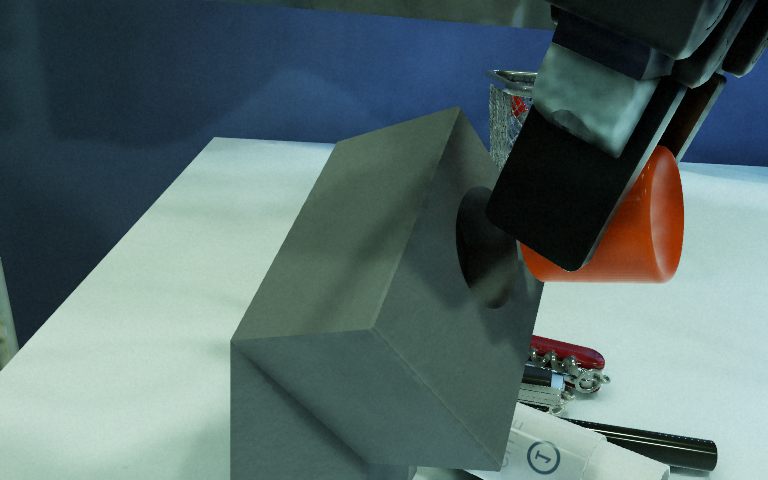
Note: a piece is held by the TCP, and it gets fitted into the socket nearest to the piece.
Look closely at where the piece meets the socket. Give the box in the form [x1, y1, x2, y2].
[290, 50, 660, 420]
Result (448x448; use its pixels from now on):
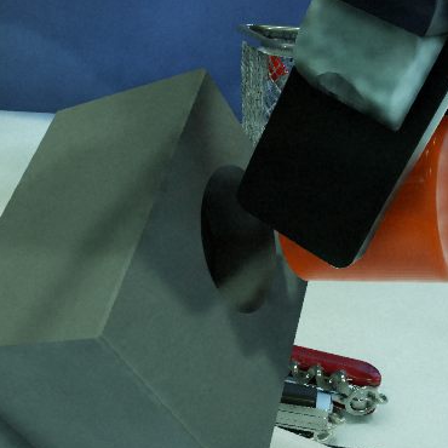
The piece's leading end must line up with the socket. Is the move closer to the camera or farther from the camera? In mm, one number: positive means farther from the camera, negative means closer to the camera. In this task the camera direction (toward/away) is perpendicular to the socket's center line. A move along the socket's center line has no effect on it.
+0.9
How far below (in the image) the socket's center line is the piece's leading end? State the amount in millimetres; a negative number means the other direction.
-4.3
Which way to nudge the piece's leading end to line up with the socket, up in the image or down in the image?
down
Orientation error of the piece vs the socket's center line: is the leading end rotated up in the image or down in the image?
up
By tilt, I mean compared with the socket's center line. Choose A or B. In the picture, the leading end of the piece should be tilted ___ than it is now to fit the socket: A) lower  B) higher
A
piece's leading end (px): (308, 203)
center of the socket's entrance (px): (240, 238)
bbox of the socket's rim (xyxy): [200, 164, 276, 313]
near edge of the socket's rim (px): (202, 245)
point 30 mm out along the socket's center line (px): (399, 214)
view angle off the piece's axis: 66.3°
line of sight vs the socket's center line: 61.5°
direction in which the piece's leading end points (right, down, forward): [-0.80, 0.01, 0.60]
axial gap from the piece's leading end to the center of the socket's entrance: 14.8 mm
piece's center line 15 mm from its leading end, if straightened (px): (392, 189)
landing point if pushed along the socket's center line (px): (234, 216)
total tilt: 7.7°
